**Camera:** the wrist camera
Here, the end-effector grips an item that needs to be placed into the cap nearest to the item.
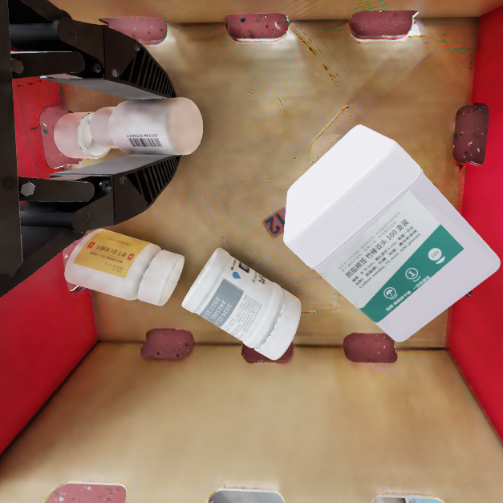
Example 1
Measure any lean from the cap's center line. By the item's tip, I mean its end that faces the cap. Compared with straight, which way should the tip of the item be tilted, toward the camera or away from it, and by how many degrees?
Toward the camera, 11.6°
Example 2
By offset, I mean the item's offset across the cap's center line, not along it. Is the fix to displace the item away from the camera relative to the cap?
Yes
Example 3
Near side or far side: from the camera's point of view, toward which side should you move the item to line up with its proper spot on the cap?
Far side
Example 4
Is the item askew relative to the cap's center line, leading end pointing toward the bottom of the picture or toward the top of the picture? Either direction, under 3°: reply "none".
none
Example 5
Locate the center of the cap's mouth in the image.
x=97, y=135
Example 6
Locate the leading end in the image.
x=109, y=127
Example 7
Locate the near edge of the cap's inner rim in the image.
x=79, y=135
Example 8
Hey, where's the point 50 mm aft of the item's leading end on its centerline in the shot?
x=177, y=126
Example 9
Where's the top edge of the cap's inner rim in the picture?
x=96, y=114
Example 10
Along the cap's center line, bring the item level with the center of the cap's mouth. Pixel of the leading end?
x=93, y=127
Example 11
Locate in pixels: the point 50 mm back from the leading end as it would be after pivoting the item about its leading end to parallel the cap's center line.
x=186, y=126
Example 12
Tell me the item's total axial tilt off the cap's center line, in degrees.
11.6°
